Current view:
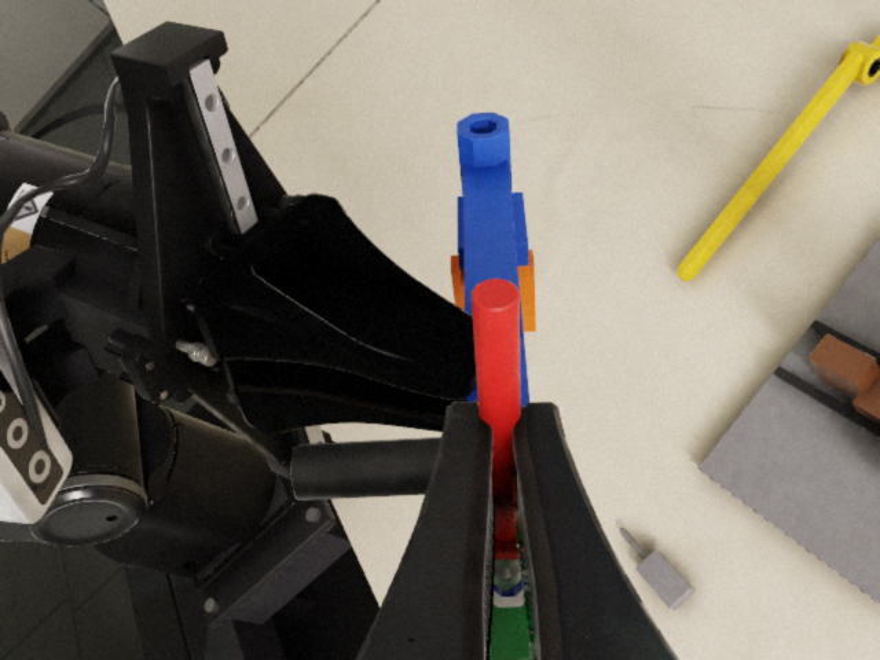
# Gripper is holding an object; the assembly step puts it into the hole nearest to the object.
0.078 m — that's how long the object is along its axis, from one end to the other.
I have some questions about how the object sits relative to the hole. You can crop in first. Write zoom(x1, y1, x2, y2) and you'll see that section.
zoom(400, 490, 570, 660)
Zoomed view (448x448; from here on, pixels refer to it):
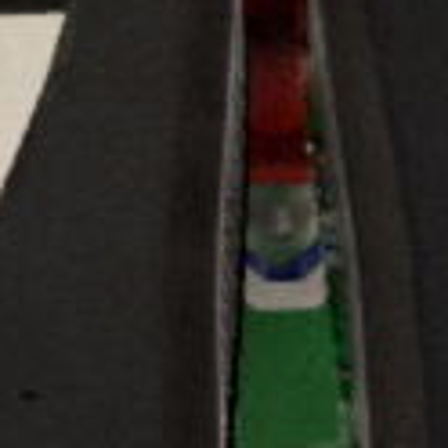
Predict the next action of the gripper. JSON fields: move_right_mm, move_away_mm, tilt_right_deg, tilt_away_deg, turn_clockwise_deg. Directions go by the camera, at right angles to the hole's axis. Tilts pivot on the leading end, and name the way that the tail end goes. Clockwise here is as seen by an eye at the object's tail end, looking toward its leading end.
{"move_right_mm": 0.4, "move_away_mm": 1.8, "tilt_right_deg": -1, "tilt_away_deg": 0, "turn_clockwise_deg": 0}
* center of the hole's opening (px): (282, 242)
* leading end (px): (278, 245)
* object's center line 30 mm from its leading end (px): (269, 22)
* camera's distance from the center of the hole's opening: 17.5 cm
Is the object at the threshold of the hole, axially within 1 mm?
no
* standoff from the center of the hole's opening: 0.3 cm
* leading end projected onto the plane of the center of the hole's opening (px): (279, 264)
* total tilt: 1 degree
